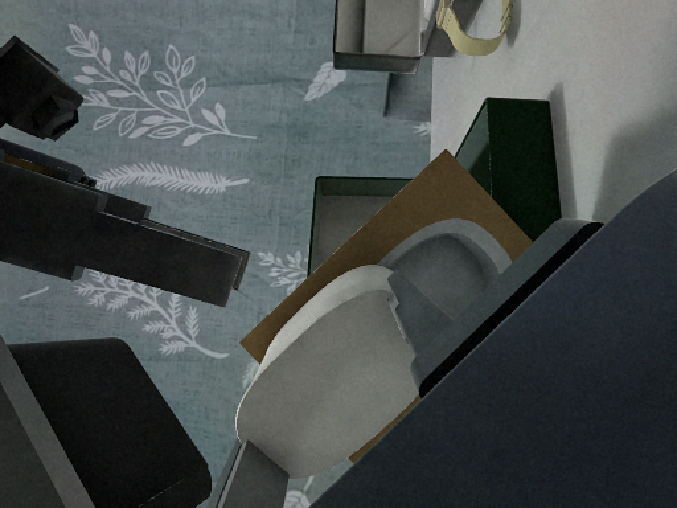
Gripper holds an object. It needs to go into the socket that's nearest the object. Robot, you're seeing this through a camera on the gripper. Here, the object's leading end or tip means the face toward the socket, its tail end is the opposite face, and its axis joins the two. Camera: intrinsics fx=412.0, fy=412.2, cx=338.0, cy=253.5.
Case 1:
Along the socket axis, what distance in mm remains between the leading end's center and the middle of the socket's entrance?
Can't tell exactly from nearly end-on: about 2 to 20 mm. A side view would settle it.
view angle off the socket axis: 14°
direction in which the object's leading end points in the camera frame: [0.03, -0.15, 0.99]
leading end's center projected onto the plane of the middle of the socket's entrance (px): (339, 335)
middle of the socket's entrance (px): (416, 314)
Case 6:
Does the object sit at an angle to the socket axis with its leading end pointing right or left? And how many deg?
0°
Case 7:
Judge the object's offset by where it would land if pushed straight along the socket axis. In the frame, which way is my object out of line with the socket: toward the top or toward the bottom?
bottom
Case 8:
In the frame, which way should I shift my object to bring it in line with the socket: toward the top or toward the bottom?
top
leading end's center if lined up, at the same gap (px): (418, 316)
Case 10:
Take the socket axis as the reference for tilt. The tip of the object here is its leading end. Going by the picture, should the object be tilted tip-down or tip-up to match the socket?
tip-down
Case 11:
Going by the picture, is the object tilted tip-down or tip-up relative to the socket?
tip-up
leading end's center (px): (339, 338)
